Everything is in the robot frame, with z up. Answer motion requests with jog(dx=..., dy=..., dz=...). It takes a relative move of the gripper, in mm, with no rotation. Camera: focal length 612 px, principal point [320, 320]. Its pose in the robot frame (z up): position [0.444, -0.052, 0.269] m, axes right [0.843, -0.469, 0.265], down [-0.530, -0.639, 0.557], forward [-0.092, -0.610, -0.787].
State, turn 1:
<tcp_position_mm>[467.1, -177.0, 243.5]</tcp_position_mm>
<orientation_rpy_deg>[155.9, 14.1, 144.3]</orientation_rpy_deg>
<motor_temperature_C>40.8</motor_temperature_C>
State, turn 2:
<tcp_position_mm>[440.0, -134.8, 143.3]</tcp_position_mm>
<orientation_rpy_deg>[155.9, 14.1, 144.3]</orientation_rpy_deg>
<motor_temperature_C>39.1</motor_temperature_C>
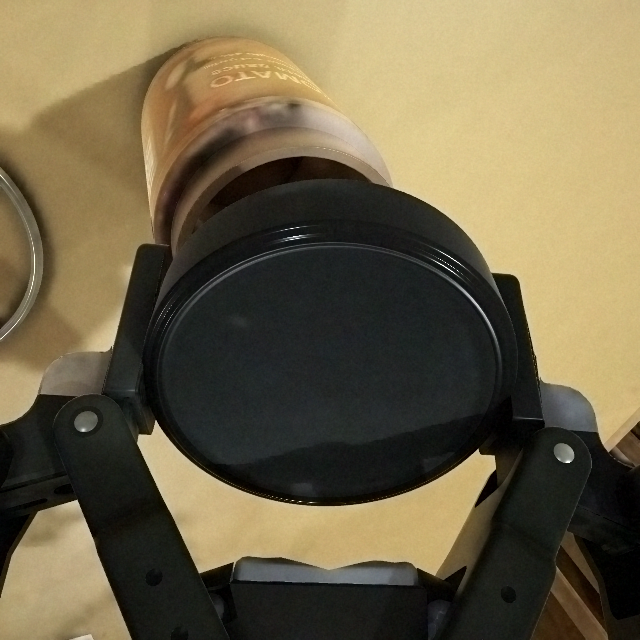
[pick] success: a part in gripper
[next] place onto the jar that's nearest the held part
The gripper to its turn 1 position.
jog(dx=27.1, dy=-42.2, dz=100.2)
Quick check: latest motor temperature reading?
39.1 C
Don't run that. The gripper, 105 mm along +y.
jog(dx=0.0, dy=105.0, dz=0.0)
